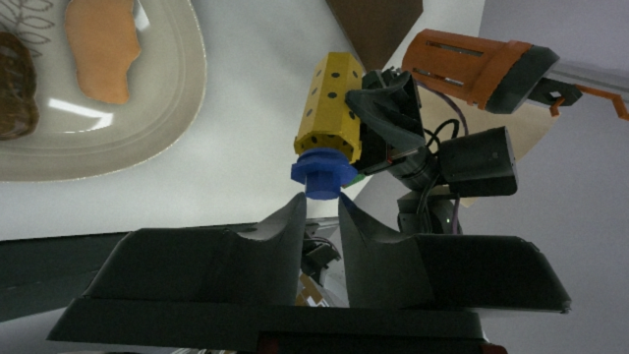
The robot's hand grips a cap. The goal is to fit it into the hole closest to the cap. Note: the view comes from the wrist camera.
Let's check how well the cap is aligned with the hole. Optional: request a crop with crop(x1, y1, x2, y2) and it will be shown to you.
crop(280, 110, 390, 220)
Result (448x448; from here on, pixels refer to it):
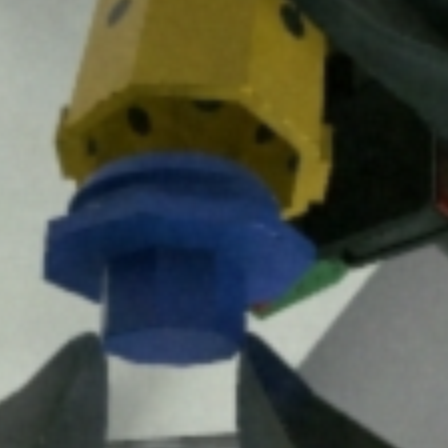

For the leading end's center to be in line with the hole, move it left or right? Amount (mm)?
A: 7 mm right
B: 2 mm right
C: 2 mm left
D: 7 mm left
B

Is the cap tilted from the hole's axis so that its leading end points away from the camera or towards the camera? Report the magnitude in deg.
9° towards

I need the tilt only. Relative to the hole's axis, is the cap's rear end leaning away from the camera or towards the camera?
away

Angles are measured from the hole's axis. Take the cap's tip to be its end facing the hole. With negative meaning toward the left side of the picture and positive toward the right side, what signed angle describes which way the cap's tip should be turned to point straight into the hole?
+7°

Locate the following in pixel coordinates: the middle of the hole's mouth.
[188, 172]

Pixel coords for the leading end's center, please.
[174, 197]

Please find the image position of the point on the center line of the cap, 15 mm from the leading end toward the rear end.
[172, 273]

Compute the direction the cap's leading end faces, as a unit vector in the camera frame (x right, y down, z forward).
[0.03, -0.93, 0.36]

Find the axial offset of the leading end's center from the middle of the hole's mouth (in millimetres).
6

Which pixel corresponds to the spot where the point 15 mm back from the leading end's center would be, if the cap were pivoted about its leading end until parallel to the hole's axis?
[162, 266]

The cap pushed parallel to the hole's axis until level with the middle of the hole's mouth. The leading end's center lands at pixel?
[178, 171]
